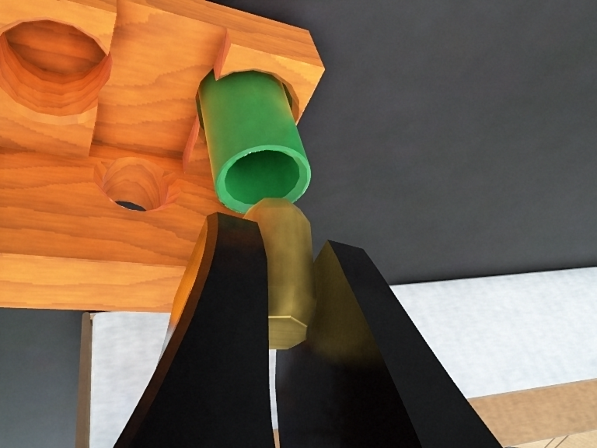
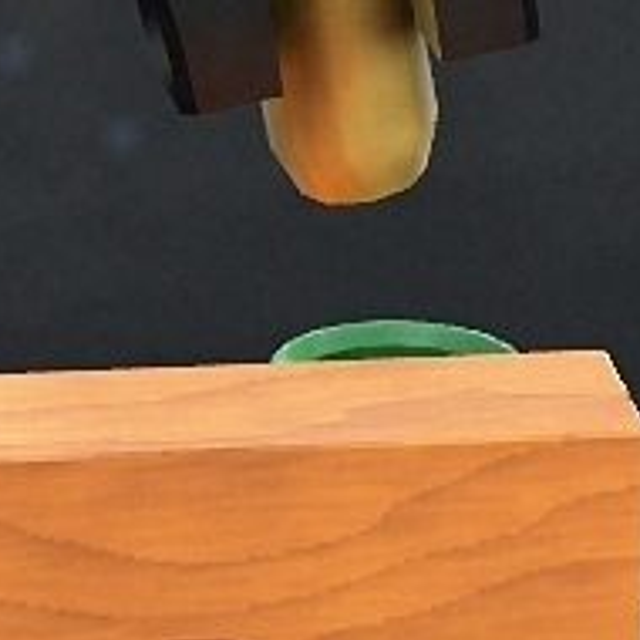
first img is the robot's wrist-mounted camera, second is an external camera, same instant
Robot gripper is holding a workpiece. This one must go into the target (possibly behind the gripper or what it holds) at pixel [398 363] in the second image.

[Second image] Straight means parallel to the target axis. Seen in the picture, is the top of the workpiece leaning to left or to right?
left
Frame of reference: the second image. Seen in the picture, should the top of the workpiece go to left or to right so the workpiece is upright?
right
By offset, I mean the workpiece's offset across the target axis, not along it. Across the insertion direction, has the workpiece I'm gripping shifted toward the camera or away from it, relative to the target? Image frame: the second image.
It has shifted away from the camera.
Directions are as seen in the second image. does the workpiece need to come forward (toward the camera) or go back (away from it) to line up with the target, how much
forward, 3.8 mm
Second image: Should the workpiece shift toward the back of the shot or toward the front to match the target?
Toward the front
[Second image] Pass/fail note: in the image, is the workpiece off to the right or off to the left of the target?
Off to the left
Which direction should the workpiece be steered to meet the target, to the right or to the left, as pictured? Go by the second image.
It should be steered to the right.
